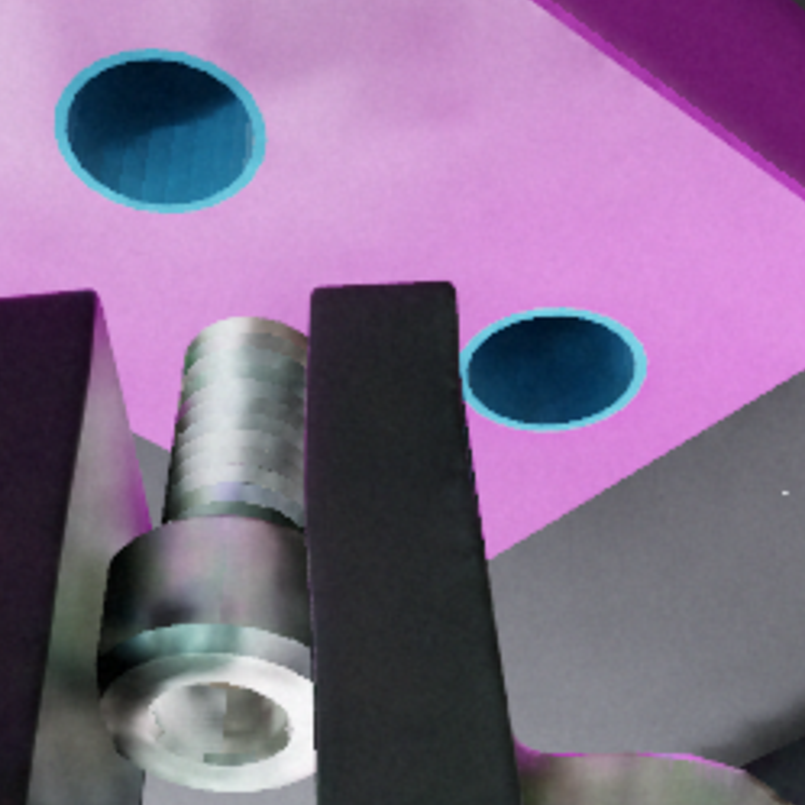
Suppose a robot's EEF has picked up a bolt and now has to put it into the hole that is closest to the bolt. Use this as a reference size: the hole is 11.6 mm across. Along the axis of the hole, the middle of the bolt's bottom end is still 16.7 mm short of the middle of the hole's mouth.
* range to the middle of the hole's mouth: 10.2 cm
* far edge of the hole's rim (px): [154, 204]
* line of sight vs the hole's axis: 41 deg
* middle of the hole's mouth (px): [160, 135]

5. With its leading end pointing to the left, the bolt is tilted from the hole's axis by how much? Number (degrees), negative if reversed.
-1

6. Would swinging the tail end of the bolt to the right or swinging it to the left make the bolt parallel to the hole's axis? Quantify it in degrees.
right, 1 deg
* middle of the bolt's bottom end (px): [253, 368]

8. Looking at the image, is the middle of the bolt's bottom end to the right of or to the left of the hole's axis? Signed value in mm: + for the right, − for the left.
7

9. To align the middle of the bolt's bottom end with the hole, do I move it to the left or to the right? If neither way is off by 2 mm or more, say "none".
left
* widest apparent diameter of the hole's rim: 190 px
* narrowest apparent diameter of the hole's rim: 144 px

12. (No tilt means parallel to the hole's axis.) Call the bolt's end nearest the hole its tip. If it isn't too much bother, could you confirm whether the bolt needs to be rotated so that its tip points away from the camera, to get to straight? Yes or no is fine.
No
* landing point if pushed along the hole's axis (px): [269, 168]

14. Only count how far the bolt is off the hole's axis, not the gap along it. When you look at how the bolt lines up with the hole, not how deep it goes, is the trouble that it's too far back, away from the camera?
Yes

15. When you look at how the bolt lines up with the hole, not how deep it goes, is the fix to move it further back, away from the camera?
No
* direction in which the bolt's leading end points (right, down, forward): [0.08, -0.71, 0.70]
